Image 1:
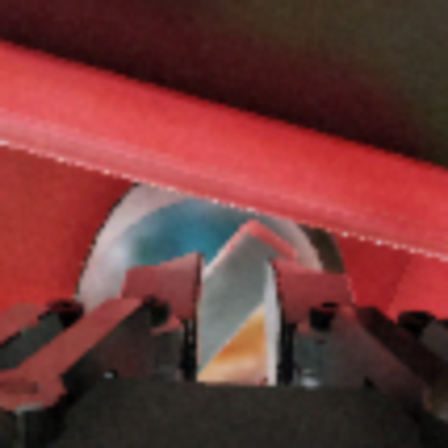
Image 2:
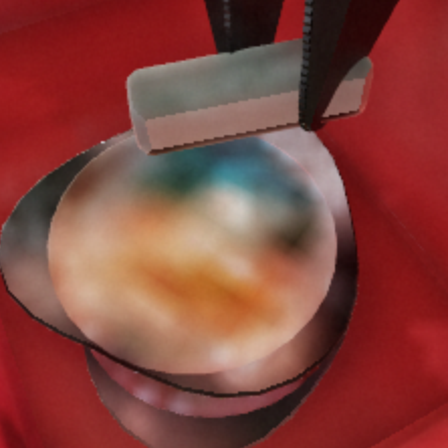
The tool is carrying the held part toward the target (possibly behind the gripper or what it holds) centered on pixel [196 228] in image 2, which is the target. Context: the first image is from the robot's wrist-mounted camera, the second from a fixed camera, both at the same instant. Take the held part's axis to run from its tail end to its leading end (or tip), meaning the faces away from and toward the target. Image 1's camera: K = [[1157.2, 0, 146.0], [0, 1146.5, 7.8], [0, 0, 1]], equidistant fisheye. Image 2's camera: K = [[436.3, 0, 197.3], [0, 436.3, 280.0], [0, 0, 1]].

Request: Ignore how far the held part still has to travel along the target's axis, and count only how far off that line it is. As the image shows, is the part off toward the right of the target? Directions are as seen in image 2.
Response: Yes

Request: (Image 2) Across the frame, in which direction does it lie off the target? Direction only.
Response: right

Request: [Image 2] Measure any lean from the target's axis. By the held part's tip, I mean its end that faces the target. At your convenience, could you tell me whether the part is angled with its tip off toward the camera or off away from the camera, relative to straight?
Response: Toward

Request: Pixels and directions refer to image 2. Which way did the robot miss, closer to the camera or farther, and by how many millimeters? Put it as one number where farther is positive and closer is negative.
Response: +12.1 mm

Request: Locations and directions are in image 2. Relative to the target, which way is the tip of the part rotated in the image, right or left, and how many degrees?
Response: Right, 6 degrees

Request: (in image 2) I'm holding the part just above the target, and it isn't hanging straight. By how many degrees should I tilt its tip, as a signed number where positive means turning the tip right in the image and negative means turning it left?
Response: -6°

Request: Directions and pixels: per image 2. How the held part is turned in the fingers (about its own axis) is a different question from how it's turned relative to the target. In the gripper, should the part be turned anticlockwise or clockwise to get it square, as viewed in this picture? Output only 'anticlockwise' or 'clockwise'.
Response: anticlockwise

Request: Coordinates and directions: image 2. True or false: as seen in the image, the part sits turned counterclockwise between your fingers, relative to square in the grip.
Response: False

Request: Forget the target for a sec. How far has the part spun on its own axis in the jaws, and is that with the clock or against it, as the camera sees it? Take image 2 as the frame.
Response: 35 degrees with the clock
